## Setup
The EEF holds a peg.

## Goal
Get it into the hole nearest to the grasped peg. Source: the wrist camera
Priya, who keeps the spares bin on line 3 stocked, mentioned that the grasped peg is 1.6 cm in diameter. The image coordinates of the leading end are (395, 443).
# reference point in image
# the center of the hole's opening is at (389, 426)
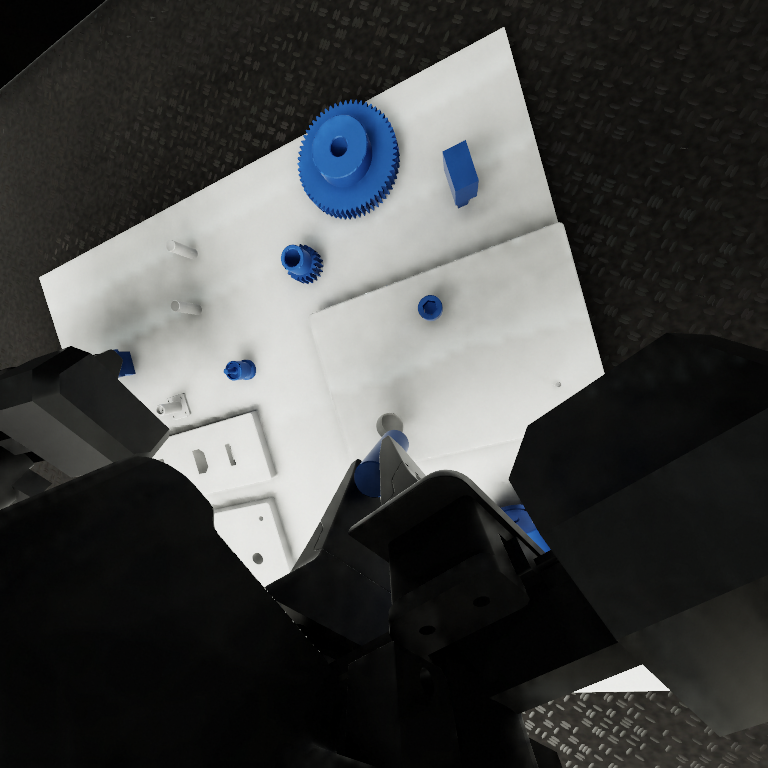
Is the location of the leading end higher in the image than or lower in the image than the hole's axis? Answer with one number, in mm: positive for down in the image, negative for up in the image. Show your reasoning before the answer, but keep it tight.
Leading end at (395, 443), hole at (389, 426)
Gap along the axis ≈ 13.8 mm
Pushed straight in, it lands at (399, 437)
Its miss has a component of 9.9 px down in the image
Scale that way ≈ 1.61 px/mm
Offset = 9.9 / 1.61 = 6.1 mm
Answer: 6.1

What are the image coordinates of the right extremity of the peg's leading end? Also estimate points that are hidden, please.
(409, 444)

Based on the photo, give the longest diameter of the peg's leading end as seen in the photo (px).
29

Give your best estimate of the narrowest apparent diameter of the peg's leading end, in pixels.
26

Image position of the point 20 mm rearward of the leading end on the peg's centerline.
(387, 455)

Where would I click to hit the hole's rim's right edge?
(403, 427)

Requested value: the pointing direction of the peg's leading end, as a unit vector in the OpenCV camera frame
[0.23, -0.12, 0.97]

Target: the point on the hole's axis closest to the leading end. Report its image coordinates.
(384, 432)

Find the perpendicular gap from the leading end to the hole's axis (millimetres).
8.7
